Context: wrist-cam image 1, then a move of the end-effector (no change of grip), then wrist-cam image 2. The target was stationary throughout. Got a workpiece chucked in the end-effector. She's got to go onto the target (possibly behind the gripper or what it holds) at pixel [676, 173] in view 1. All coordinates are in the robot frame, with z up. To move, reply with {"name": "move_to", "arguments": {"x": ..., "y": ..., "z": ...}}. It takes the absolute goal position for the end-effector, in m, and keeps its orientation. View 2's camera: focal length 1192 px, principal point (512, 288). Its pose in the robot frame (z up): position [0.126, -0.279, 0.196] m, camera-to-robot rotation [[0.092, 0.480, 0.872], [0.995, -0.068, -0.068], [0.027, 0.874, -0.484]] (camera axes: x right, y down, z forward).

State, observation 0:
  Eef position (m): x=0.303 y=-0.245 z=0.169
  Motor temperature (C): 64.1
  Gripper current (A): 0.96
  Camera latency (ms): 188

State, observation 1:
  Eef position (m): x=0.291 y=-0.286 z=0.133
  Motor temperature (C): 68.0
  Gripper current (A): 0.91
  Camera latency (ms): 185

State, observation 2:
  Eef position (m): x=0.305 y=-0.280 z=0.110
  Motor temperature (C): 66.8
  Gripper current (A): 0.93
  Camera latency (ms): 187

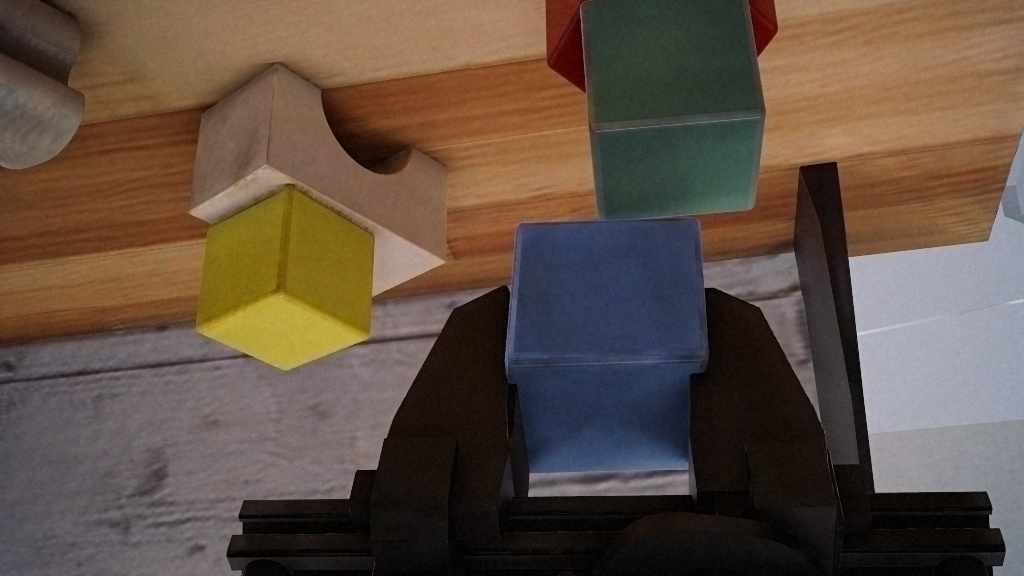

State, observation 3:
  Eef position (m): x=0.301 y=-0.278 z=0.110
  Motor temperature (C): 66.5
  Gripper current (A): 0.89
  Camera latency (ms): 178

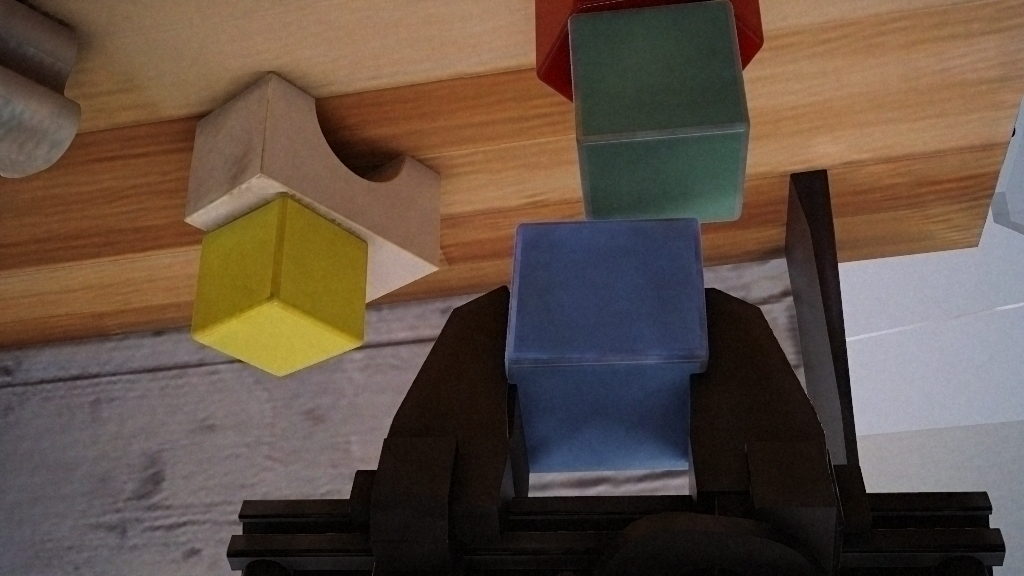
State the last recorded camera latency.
178 ms

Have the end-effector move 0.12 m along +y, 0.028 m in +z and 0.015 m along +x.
{"name": "move_to", "arguments": {"x": 0.316, "y": -0.158, "z": 0.138}}

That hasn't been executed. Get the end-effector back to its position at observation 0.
{"name": "move_to", "arguments": {"x": 0.303, "y": -0.245, "z": 0.169}}
